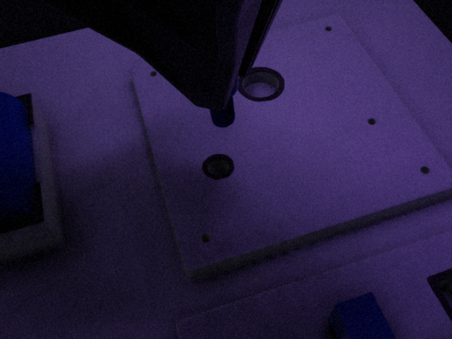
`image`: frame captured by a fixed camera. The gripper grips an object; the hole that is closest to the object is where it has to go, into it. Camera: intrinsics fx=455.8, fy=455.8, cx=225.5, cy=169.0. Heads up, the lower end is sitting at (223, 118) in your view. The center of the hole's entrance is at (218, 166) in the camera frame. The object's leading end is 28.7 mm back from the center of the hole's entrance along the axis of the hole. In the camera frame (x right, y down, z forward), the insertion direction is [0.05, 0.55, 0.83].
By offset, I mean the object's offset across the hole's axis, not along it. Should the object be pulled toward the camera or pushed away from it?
pulled

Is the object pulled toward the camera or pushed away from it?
pushed

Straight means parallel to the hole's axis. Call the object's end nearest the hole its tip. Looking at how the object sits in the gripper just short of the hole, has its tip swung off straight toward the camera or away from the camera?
Its tip has swung 9° away from the camera.

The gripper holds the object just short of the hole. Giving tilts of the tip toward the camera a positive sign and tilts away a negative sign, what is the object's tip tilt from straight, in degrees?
-9°

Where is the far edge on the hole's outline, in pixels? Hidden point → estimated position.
(217, 157)

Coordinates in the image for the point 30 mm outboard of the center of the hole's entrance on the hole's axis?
(212, 118)

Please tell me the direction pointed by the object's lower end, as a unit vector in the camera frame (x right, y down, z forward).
[0.08, 0.41, 0.91]

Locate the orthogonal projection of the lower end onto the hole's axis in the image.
(213, 121)

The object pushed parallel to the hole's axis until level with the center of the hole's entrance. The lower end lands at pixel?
(227, 163)
